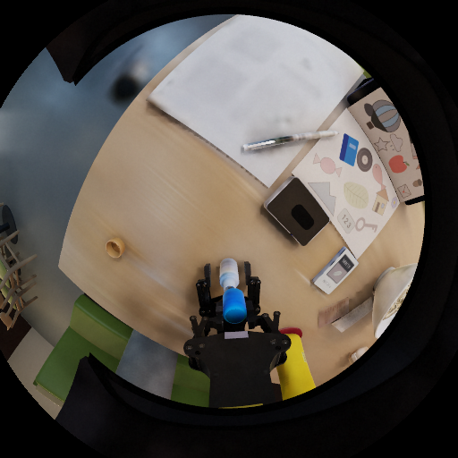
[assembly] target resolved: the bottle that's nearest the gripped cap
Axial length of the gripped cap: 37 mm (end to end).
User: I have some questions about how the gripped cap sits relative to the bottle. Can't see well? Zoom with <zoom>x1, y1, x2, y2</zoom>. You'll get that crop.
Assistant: <zoom>190, 250, 290, 350</zoom>
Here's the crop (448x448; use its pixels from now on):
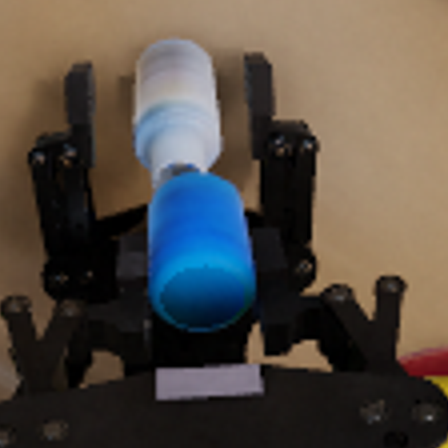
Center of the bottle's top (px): (179, 180)
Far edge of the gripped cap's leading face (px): (198, 248)
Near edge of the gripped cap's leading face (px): (194, 172)
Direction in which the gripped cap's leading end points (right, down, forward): [-0.02, -0.21, 0.98]
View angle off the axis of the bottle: 40.2°
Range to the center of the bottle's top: 22.8 cm
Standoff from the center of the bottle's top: 8.9 mm
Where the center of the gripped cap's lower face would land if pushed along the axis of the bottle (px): (194, 191)
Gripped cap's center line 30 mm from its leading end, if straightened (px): (201, 291)
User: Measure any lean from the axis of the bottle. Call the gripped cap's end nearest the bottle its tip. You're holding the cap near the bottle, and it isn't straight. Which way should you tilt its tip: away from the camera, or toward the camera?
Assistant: toward
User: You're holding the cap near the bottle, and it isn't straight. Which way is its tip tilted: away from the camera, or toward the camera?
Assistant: away
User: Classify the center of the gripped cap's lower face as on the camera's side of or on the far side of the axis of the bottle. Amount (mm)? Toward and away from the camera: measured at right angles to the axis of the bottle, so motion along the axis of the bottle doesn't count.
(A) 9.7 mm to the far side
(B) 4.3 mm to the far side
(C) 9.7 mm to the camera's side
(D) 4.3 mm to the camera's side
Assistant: B
